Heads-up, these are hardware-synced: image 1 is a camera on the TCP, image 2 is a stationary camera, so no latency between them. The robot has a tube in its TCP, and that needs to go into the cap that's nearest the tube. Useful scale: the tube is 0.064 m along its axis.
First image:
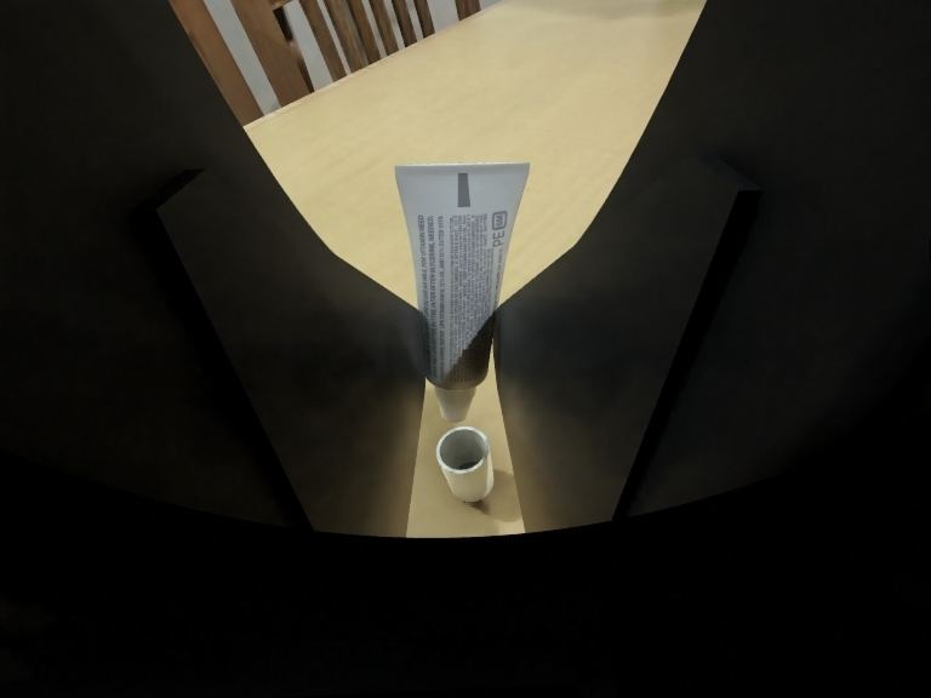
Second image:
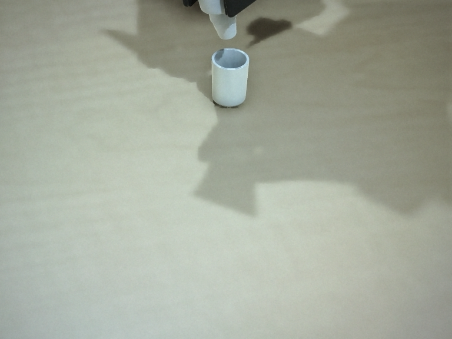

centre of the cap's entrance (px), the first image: (462, 448)
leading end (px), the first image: (454, 414)
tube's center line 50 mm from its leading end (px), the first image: (460, 236)
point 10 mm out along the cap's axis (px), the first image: (456, 428)
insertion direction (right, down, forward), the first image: [0.14, 0.69, 0.71]
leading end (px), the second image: (228, 35)
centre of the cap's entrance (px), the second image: (230, 58)
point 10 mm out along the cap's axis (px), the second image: (231, 38)
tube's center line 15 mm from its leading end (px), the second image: (220, 4)
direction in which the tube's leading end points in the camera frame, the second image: [0.21, 0.75, 0.63]
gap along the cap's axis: 12.7 mm
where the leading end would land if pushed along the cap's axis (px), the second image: (227, 62)
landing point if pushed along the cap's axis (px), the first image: (461, 441)

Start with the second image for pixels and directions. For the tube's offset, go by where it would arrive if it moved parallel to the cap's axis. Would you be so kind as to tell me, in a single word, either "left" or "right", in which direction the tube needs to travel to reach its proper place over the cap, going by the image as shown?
right

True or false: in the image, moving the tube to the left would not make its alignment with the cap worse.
False

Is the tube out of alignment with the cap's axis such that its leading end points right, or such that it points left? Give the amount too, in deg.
right, 13°

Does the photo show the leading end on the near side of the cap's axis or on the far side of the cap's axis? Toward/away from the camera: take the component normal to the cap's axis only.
near side
